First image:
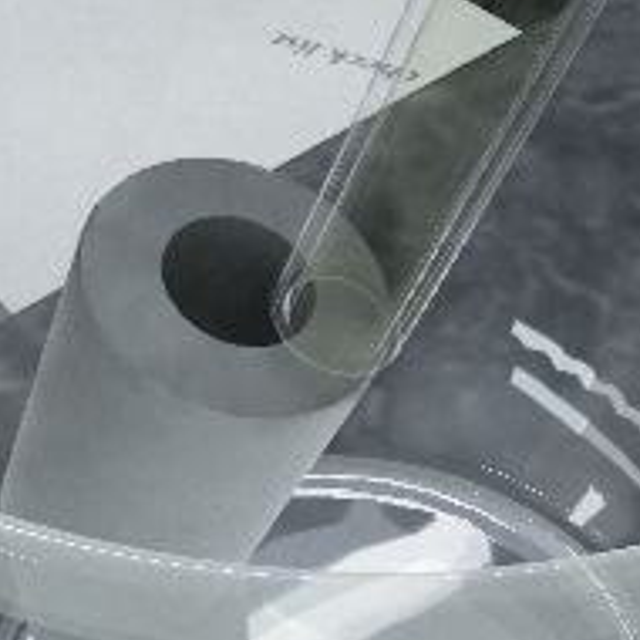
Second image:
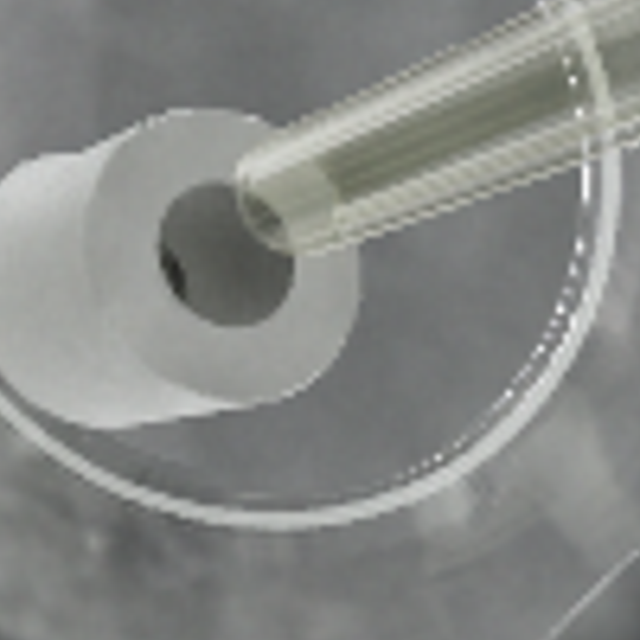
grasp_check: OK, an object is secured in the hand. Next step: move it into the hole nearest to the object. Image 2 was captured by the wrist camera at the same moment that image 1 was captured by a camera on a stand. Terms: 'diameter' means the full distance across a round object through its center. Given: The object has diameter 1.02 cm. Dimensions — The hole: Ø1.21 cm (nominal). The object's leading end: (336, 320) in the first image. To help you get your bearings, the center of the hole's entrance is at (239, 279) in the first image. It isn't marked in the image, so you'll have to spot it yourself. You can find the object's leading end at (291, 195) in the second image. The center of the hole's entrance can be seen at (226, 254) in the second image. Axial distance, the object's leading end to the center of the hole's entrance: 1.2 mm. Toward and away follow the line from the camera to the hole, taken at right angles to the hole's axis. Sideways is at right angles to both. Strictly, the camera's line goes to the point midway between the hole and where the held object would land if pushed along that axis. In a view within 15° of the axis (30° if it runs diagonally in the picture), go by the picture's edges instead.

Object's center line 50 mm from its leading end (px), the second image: (530, 98)
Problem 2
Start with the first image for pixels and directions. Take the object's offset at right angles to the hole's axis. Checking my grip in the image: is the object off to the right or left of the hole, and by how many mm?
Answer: Right, 8 mm
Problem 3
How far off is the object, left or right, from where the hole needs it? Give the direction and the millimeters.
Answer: 8 mm right
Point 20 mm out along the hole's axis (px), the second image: (314, 225)
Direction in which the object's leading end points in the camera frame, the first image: [-0.25, 0.60, 0.76]
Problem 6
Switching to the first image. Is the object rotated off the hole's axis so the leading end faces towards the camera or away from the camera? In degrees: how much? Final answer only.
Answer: Towards, 1°
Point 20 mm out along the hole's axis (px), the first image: (329, 94)
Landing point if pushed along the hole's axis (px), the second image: (286, 197)
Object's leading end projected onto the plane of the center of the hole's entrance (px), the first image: (330, 329)
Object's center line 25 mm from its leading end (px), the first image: (465, 75)
